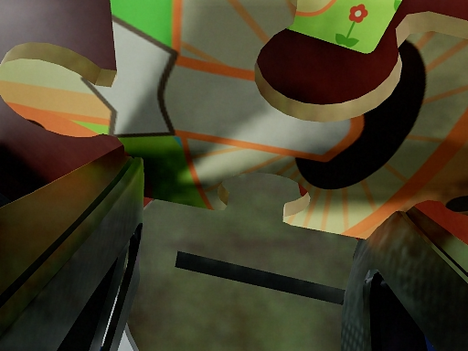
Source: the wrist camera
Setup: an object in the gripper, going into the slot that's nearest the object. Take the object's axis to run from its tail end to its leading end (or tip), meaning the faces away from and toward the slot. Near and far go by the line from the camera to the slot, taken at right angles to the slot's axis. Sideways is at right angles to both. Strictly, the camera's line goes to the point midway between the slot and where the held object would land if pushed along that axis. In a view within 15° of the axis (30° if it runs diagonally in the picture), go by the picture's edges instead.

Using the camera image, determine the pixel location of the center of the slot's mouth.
[268, 279]

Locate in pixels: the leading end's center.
[253, 210]

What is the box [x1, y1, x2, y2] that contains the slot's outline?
[174, 250, 354, 307]

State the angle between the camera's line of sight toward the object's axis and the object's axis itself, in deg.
28.0 degrees

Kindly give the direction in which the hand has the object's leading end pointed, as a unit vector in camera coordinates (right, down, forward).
[-0.17, 0.49, 0.85]

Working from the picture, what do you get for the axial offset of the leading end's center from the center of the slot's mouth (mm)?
27.1 mm

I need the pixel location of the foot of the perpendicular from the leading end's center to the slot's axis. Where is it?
[322, 200]

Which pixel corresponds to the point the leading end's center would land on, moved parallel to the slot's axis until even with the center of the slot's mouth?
[208, 295]

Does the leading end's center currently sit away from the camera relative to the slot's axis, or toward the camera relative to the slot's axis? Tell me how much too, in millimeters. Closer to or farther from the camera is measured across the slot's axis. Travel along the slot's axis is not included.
Toward, 12.1 mm

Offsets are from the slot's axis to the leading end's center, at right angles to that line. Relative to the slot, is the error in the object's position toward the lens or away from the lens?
Toward the lens

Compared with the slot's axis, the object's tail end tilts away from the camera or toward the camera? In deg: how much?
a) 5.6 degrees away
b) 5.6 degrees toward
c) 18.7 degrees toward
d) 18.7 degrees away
c
